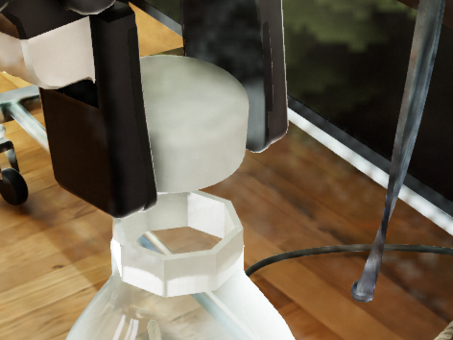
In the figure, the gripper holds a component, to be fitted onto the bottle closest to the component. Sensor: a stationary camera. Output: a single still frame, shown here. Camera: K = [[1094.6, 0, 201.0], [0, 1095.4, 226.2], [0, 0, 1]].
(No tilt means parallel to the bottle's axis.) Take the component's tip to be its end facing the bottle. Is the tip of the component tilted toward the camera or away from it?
away
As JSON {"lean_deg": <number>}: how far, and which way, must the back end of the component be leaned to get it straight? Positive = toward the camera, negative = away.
{"lean_deg": -4}
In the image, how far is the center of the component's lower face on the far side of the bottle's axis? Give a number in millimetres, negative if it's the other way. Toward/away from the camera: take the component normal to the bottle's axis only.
9
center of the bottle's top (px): (176, 221)
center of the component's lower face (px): (166, 147)
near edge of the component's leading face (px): (167, 194)
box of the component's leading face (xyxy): [87, 105, 245, 193]
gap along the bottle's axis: 11 mm
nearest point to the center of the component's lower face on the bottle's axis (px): (175, 172)
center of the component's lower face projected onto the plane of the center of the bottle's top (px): (167, 194)
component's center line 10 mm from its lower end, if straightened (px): (164, 99)
